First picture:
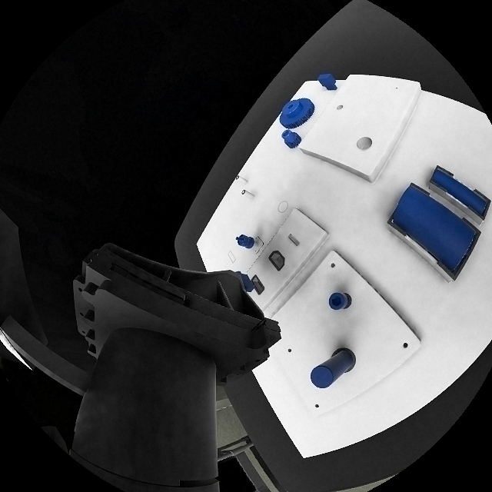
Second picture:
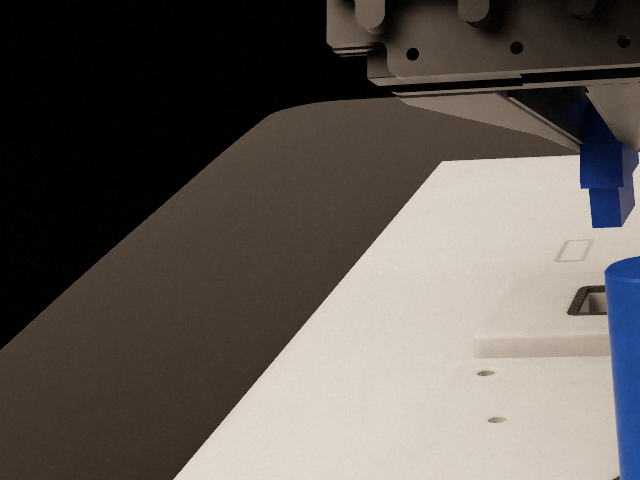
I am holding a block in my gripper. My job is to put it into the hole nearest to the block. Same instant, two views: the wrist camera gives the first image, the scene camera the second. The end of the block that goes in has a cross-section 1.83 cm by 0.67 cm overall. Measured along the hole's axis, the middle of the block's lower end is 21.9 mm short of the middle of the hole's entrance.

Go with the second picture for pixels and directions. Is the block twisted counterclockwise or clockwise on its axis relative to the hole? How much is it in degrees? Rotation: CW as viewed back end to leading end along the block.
Clockwise, 3°
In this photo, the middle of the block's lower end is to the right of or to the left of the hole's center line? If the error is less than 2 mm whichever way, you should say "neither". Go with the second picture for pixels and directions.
Right
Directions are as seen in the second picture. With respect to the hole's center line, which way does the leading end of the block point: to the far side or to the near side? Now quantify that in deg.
Far side, 1°
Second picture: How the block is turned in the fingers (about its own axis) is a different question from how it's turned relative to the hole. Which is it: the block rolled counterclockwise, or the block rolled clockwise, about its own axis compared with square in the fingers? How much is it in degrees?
Clockwise, 1°
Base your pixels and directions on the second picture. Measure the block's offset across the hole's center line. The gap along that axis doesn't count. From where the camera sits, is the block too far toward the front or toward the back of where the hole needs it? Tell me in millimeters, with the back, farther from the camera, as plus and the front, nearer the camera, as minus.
-8 mm
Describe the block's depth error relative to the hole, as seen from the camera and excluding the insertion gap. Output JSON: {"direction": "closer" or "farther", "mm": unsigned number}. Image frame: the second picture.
{"direction": "closer", "mm": 8}
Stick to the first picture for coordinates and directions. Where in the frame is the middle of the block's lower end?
x=249, y=283
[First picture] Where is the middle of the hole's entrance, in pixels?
x=257, y=284
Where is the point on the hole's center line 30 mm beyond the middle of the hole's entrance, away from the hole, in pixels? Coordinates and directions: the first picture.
x=236, y=281
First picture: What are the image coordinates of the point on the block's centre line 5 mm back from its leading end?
x=245, y=282
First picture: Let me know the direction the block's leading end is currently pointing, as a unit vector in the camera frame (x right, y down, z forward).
[0.73, 0.23, 0.64]
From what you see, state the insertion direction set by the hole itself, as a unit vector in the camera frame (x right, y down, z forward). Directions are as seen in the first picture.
[0.73, 0.24, 0.63]
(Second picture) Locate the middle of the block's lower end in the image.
x=614, y=216
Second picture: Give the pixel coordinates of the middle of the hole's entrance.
x=597, y=299
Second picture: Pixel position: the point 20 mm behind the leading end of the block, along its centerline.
x=606, y=130
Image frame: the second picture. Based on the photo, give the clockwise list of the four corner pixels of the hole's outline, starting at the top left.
x=587, y=288, x=619, y=287, x=608, y=311, x=575, y=312
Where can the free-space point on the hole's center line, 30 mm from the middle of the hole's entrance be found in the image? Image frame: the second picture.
x=588, y=175
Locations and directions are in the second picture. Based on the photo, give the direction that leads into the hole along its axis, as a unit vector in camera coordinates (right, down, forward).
[0.10, 0.96, 0.25]
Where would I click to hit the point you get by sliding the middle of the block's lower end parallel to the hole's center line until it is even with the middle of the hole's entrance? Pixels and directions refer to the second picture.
x=620, y=308
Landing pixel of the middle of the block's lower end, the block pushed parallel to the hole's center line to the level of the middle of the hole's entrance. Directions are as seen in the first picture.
x=263, y=285
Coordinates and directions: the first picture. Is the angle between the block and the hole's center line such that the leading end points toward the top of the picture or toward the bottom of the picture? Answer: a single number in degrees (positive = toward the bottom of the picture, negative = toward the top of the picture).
-1
